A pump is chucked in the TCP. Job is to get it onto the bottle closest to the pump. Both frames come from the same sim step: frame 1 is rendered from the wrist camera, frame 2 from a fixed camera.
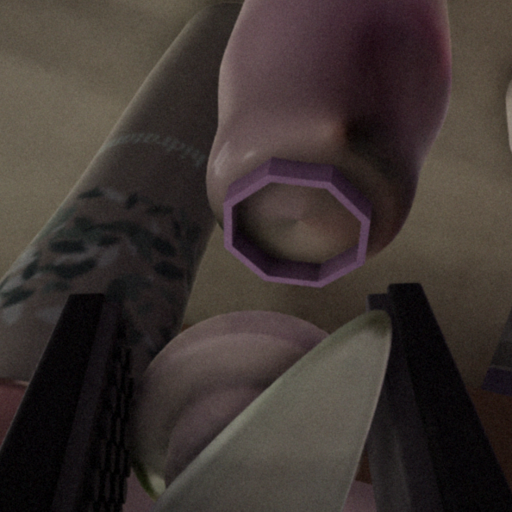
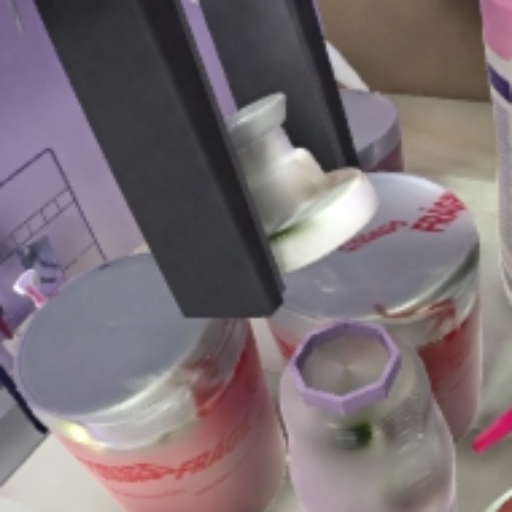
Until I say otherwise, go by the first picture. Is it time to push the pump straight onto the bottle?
Not yet. Swing the pump's back end 4° left and 24° to the far side, pivoting on its leading end. Then push it straight on.
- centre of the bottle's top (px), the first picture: [295, 235]
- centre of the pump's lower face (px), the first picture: [255, 409]
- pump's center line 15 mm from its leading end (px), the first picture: [249, 479]
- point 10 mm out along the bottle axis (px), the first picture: [286, 277]
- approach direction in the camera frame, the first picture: [0.08, -0.62, 0.78]
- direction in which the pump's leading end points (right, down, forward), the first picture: [-0.09, -0.29, 0.95]
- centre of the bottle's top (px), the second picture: [343, 356]
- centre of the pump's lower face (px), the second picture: [310, 238]
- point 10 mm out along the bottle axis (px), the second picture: [335, 327]
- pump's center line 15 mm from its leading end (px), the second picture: [272, 173]
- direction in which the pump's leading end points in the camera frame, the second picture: [0.50, 0.83, 0.25]
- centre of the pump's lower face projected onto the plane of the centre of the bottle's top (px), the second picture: [342, 357]
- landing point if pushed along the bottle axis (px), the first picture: [295, 234]
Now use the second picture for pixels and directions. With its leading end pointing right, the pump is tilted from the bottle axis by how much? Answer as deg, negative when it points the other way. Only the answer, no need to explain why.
14
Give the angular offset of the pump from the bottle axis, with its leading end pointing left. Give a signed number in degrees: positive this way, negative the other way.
-14
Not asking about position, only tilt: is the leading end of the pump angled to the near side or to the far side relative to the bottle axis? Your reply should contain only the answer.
near side
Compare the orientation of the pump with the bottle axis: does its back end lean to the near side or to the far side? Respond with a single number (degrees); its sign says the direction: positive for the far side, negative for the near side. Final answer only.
19
